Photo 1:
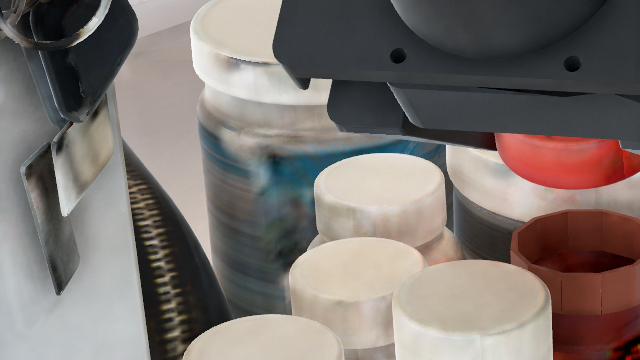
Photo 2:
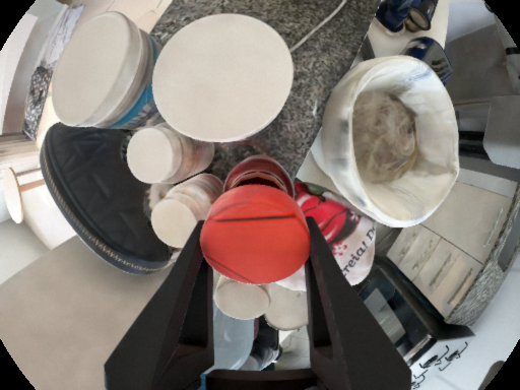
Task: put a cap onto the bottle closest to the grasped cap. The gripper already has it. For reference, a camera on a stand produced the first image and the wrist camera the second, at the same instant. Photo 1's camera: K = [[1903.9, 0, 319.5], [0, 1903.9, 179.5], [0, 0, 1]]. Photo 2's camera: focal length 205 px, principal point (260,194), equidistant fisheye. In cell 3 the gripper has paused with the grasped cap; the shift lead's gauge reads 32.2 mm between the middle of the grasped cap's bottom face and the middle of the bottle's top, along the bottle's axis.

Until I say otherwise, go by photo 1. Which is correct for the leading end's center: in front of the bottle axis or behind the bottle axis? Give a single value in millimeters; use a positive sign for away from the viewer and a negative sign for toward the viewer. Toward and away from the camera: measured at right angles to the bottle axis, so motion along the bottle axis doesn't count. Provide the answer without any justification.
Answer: -1
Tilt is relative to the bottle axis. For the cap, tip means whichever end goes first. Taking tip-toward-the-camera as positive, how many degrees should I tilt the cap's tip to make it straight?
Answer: 14 degrees
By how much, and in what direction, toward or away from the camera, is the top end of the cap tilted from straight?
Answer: 14° toward the camera
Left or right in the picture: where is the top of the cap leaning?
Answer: Left
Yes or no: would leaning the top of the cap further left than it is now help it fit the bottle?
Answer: no
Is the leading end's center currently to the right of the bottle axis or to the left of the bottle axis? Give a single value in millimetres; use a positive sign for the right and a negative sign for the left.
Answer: 0
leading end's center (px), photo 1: (582,136)
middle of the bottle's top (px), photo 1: (583,241)
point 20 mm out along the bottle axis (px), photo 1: (582,176)
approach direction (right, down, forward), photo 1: [0.08, 0.90, 0.43]
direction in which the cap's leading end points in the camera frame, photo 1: [0.17, 0.77, 0.61]
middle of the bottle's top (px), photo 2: (257,207)
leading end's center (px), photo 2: (256,228)
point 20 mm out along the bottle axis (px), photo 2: (256,218)
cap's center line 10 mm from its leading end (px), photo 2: (255,242)
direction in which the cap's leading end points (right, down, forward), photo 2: [0.02, -0.47, 0.88]
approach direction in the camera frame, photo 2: [0.01, -0.24, 0.97]
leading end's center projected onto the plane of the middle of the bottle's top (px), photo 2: (257,208)
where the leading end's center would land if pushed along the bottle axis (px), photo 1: (584,242)
